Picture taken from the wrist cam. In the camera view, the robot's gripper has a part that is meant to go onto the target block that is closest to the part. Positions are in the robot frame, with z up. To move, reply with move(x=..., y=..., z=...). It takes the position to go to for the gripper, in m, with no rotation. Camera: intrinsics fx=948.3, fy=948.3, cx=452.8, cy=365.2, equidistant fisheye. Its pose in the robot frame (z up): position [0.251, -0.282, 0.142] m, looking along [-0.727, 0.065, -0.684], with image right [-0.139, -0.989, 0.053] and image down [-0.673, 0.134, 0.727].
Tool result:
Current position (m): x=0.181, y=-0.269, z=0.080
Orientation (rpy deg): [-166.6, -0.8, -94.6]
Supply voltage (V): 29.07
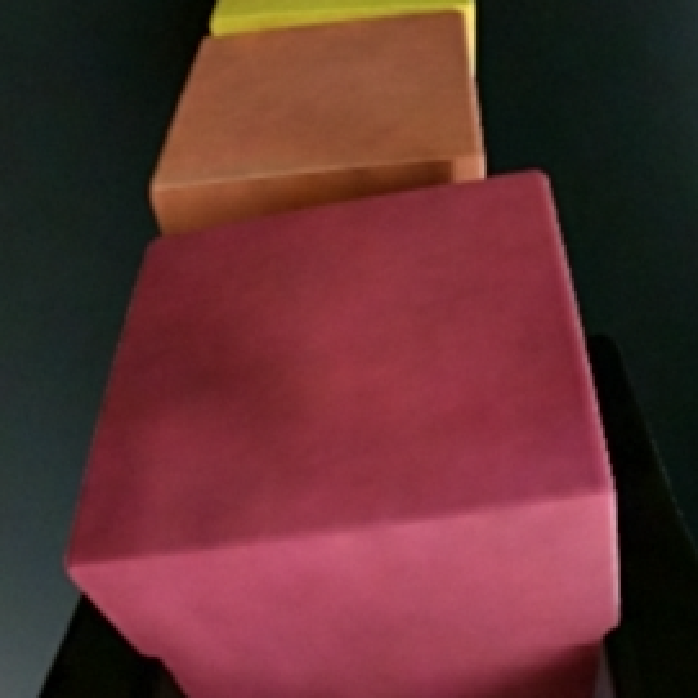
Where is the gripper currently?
x=0.181, y=-0.269, z=0.080
